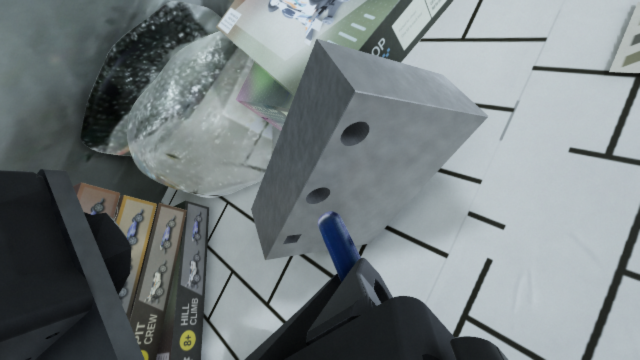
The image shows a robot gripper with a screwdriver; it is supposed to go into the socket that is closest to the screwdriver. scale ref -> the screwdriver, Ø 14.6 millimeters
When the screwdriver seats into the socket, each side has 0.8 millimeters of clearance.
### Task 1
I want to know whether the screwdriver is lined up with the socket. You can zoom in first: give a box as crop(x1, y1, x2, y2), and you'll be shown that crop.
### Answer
crop(260, 170, 390, 300)
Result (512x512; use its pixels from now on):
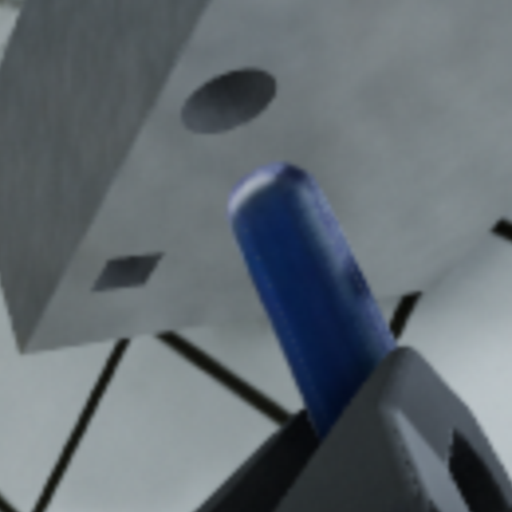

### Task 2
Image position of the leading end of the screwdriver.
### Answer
(261, 177)

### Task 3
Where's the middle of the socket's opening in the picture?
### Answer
(229, 102)

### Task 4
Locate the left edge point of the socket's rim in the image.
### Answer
(182, 123)

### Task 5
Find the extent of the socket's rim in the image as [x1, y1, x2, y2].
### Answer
[180, 68, 276, 133]

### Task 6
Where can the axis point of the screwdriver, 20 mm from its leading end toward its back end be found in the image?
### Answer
(314, 293)

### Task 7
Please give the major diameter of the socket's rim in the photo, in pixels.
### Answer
103

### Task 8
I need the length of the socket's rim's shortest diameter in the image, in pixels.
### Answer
54

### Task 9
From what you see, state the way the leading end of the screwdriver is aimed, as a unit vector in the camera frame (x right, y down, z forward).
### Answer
[-0.35, -0.73, 0.58]

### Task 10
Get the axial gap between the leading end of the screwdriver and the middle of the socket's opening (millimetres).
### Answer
15.7

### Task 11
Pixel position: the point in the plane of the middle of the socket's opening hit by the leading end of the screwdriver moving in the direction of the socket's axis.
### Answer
(224, 96)

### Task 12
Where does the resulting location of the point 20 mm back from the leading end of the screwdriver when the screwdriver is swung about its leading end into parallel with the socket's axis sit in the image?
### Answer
(314, 294)

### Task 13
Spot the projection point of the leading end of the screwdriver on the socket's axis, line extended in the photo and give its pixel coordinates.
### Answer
(265, 183)

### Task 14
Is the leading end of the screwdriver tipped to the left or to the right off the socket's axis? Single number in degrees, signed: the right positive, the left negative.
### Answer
0

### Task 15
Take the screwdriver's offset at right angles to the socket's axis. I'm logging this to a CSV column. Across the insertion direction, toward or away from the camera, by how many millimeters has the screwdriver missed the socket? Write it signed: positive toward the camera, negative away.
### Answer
2.1

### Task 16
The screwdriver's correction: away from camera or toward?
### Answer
Away from the camera.
